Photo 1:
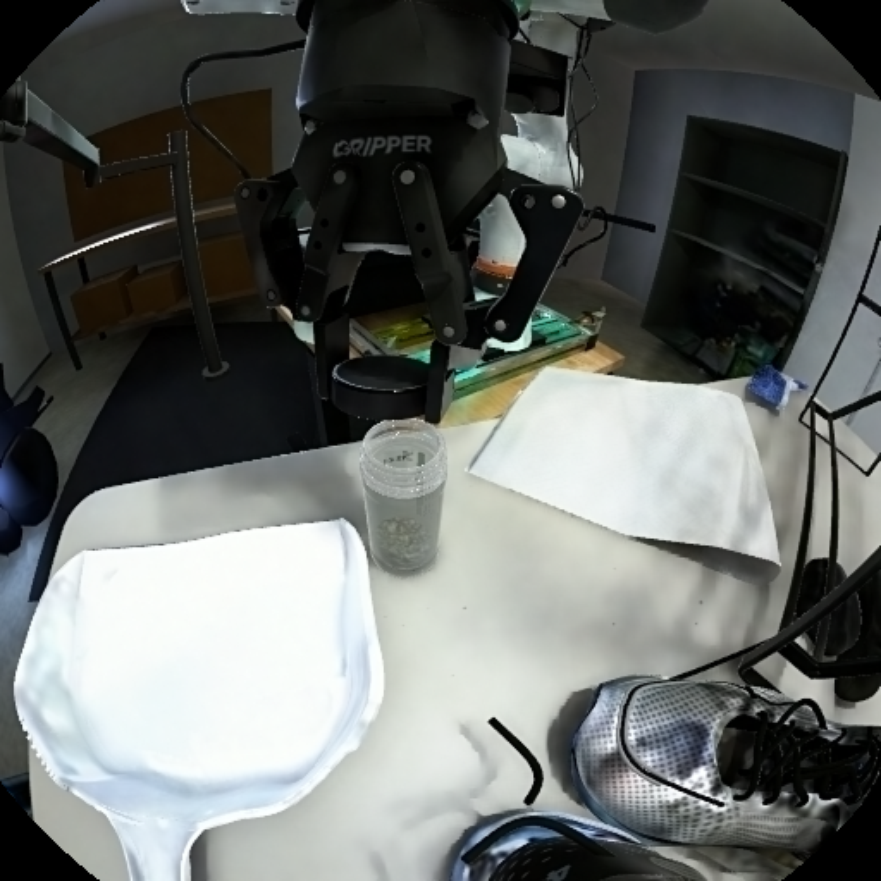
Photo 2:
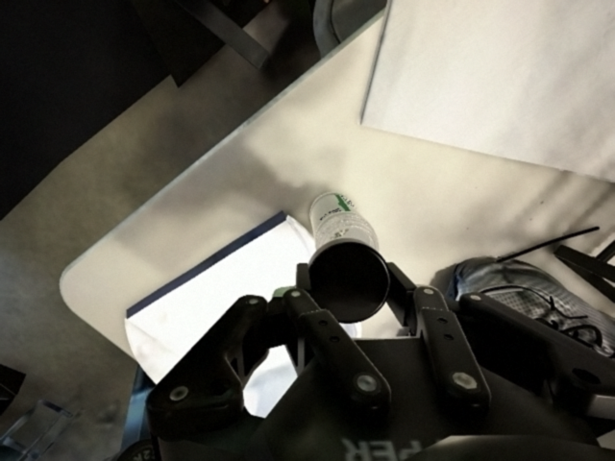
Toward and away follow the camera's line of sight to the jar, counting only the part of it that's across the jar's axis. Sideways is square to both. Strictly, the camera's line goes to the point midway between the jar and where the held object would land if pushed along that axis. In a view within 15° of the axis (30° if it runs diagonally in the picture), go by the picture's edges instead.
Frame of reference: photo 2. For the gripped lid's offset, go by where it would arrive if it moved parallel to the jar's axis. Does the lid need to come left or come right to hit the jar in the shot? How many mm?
Right, 8.9 mm
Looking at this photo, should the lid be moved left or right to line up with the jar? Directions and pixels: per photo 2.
It should be moved right.
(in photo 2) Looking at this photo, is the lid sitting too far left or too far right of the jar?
It's sitting too far left.
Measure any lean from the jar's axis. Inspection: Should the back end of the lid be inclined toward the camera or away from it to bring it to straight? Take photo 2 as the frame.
The back end should be inclined 11° away from the camera.
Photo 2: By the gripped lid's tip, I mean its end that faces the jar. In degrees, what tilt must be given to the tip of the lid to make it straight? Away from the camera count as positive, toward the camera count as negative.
-11°
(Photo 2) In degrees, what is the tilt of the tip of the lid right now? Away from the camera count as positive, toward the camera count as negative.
+11°
